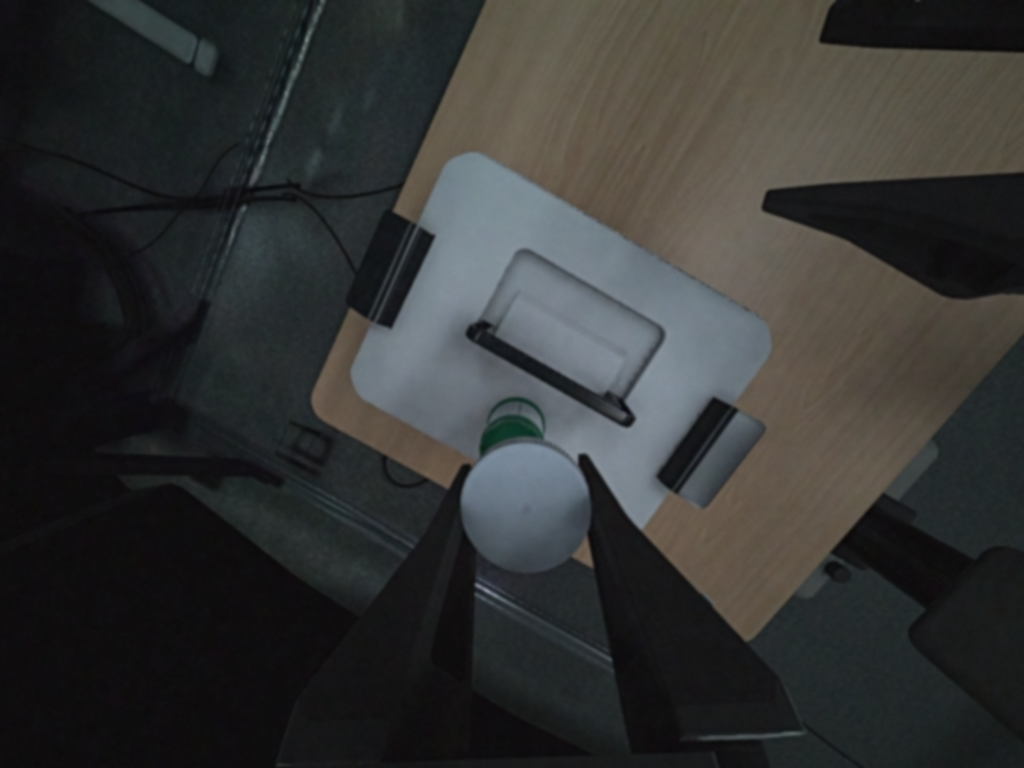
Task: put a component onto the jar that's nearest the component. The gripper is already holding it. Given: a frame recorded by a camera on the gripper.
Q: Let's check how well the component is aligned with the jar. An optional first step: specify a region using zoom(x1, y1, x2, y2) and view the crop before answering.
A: zoom(330, 280, 630, 580)
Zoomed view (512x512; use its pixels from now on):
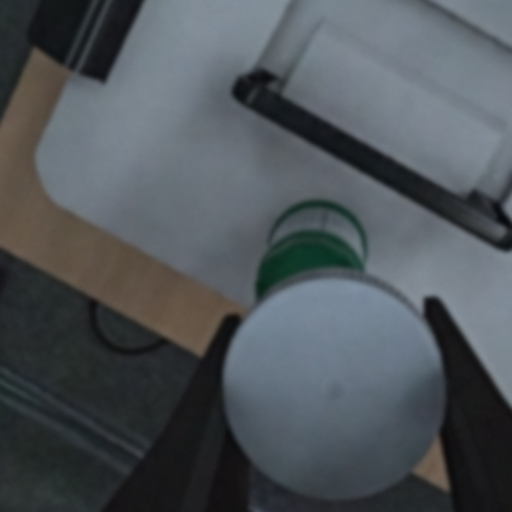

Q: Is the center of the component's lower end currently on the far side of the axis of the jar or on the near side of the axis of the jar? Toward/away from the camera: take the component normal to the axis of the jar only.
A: near side

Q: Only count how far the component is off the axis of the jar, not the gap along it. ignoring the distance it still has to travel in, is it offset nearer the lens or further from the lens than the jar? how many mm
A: nearer the lens, 12.8 mm

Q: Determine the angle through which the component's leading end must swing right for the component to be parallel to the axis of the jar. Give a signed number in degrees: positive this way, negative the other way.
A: -2

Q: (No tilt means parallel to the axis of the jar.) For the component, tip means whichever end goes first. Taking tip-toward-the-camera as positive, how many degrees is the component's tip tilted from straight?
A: -10 degrees

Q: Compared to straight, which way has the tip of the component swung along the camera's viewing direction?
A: Away from the camera
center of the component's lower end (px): [334, 372]
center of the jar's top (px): [309, 296]
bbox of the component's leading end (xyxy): [231, 268, 440, 475]
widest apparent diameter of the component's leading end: 212 px
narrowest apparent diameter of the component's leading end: 205 px
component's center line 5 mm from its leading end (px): [333, 381]
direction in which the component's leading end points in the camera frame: [0.08, -0.01, 1.00]
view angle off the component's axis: 19°
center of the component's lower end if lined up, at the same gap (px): [287, 425]
